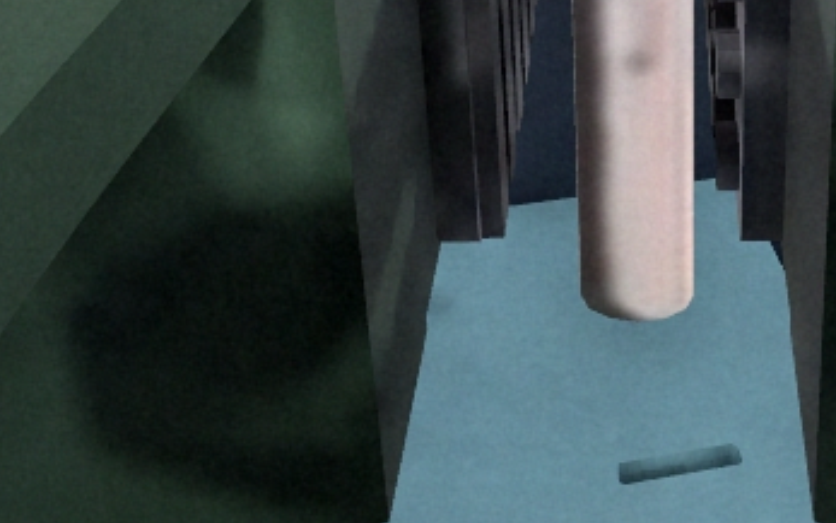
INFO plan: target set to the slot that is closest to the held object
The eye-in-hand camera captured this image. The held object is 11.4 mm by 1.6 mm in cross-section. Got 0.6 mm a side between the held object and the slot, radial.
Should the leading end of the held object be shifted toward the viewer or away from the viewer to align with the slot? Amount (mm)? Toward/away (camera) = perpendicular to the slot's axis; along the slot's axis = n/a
toward, 5.5 mm
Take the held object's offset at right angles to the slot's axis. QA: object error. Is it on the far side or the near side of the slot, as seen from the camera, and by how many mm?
Far side, 5.5 mm
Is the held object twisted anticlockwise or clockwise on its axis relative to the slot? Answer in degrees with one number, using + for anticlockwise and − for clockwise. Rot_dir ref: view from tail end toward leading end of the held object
-14
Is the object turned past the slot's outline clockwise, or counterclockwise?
clockwise
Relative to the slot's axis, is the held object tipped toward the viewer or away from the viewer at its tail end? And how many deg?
away, 1°
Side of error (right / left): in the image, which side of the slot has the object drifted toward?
Left
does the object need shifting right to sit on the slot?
yes
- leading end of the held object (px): [637, 318]
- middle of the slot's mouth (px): [679, 463]
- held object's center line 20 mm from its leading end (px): [634, 142]
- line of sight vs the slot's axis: 47°
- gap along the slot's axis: 12.9 mm
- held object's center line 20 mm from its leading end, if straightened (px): [635, 145]
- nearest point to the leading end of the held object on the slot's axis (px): [679, 355]
